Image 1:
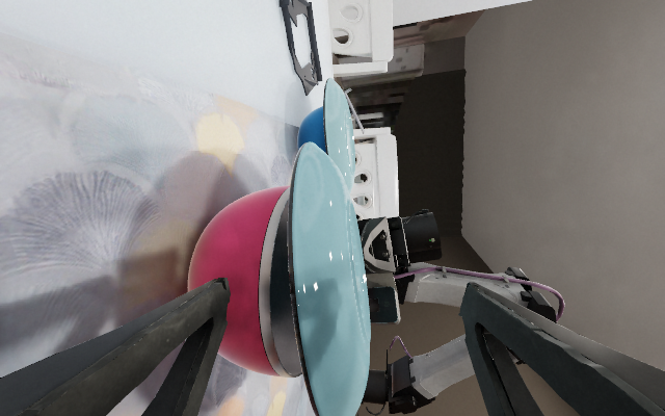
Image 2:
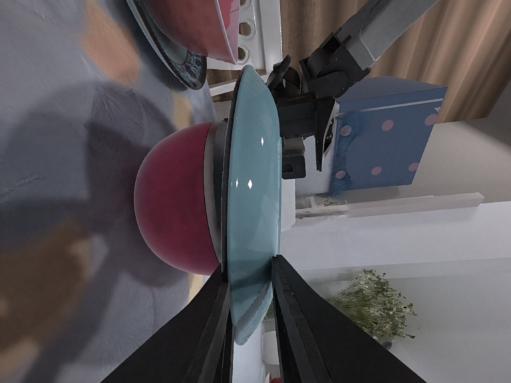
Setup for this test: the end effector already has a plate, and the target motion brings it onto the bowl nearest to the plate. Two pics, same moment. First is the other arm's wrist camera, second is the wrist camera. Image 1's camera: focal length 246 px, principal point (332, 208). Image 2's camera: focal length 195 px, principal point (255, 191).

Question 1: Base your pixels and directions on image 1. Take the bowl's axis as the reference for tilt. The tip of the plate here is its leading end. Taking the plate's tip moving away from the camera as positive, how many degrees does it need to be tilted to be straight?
2°

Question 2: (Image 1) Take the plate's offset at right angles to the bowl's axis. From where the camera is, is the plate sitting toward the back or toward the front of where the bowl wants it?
back

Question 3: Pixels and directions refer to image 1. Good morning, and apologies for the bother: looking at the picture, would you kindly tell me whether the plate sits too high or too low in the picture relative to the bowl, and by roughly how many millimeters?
Too high, by 2 mm

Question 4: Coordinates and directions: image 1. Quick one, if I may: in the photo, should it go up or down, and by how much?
Down, 2 mm

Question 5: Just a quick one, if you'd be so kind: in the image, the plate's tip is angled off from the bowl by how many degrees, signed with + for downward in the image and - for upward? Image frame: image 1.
+7°

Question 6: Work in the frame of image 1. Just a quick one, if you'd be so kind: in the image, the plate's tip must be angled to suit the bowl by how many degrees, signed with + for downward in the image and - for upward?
-7°
